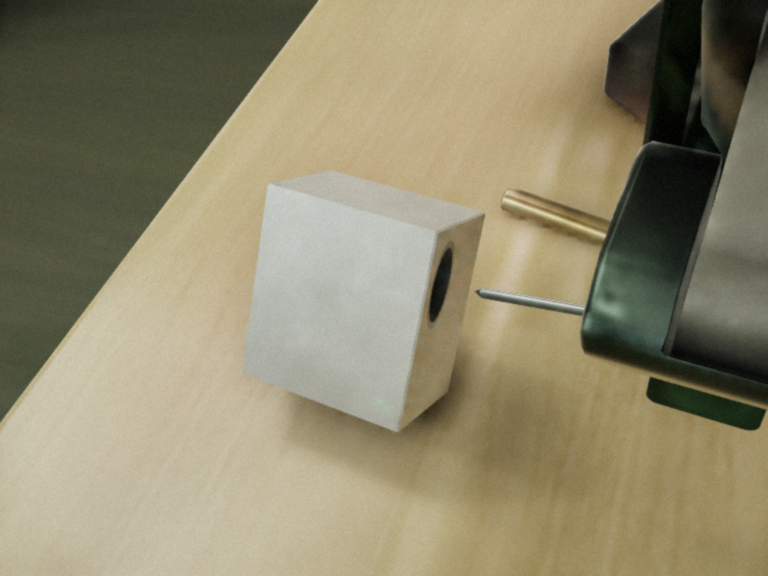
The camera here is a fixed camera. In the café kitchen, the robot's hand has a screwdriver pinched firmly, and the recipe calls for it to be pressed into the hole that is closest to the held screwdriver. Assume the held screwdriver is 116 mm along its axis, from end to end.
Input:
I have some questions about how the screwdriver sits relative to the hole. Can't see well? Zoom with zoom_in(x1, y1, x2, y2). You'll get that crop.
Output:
zoom_in(360, 170, 600, 410)
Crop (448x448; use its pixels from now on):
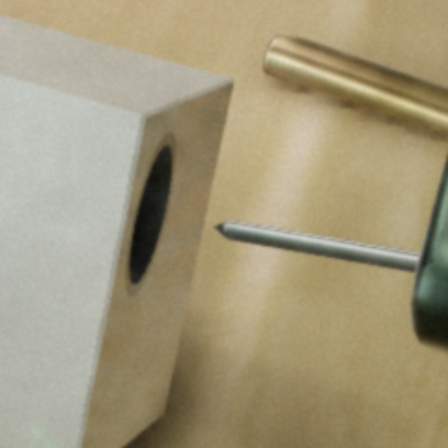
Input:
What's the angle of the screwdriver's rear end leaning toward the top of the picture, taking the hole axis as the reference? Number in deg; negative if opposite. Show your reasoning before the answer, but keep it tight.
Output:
Leading end at (212, 227)
20 mm back along its center line: (366, 253)
If it were straight, that would be at (367, 274)
The difference has a component of 19.4 px toward the top of the picture
At about 8.46 px/mm, that's 19.4 / 8.46 = 2.3 mm
Its rear end leans asin(2.3 / 20) = 7° that way, so its leading end points toward the bottom of the picture
Final answer: 7
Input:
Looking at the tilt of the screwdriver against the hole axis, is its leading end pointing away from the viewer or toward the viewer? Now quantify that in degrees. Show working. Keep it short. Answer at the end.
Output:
If it were straight, the screwdriver would be seen about 74° from end-on
It's seen about 66° from end-on
Its rear end leans 74 - 66 = 8° toward the viewer, so its leading end points away from the viewer
Final answer: 8° away
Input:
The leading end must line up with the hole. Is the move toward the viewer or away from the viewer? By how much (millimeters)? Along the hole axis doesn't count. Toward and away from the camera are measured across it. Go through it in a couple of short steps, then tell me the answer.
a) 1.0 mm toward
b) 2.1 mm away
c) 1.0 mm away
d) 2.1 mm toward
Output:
Leading end at (212, 227), hole at (151, 215)
Gap along the axis ≈ 8.8 mm
Pushed straight in, it lands at (148, 207)
Its miss has a component of 5.3 px toward the viewer
Scale that way ≈ 2.53 px/mm
Offset = 5.3 / 2.53 = 2.1 mm
Final answer: b
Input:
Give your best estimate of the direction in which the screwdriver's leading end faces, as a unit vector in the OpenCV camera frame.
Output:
[-0.86, -0.16, 0.49]
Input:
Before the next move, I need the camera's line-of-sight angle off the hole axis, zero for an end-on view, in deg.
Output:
72
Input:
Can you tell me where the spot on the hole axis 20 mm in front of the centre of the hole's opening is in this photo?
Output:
(299, 261)
